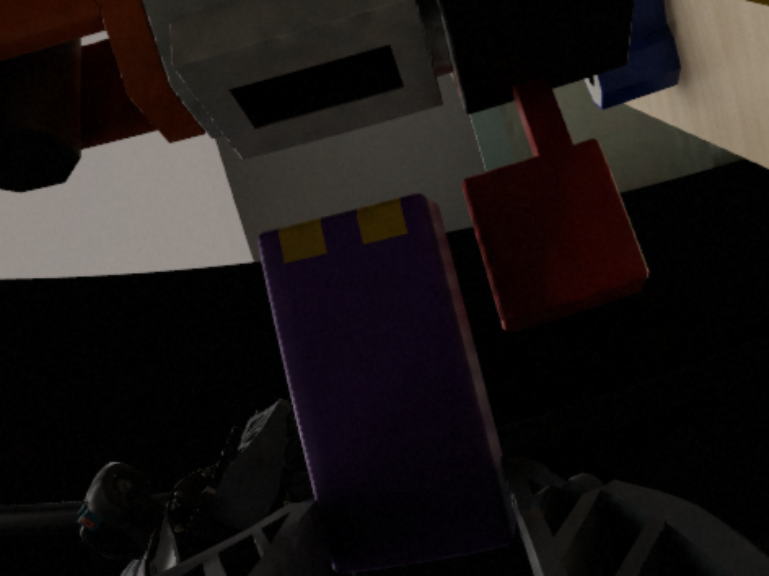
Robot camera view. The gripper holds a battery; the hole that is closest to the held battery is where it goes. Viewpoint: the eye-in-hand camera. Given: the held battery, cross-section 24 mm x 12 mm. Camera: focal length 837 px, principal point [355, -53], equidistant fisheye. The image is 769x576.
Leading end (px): [348, 216]
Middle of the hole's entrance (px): [319, 89]
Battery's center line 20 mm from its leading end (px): [380, 355]
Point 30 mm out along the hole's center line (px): [356, 268]
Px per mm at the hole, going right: 6.5
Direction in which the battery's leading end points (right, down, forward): [-0.22, -0.88, 0.43]
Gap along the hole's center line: 23 mm
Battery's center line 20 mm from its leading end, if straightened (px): [377, 351]
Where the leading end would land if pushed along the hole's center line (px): [320, 82]
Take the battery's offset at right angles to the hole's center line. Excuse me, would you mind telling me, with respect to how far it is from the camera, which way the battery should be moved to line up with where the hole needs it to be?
Farther from the camera
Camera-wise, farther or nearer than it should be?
Nearer
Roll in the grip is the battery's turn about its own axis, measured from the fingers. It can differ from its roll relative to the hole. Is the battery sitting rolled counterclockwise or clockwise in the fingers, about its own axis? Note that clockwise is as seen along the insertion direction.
Counterclockwise
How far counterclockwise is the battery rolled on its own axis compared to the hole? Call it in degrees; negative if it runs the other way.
5
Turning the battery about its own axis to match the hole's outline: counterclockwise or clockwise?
Clockwise
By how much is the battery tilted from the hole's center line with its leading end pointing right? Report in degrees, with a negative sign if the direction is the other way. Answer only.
-1
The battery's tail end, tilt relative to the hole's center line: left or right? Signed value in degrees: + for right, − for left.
1
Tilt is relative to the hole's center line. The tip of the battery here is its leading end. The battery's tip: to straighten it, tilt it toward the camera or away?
Away, by 15°.
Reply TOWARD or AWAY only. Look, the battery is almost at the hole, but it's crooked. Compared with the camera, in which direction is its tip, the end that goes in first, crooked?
TOWARD
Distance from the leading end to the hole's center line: 2 mm
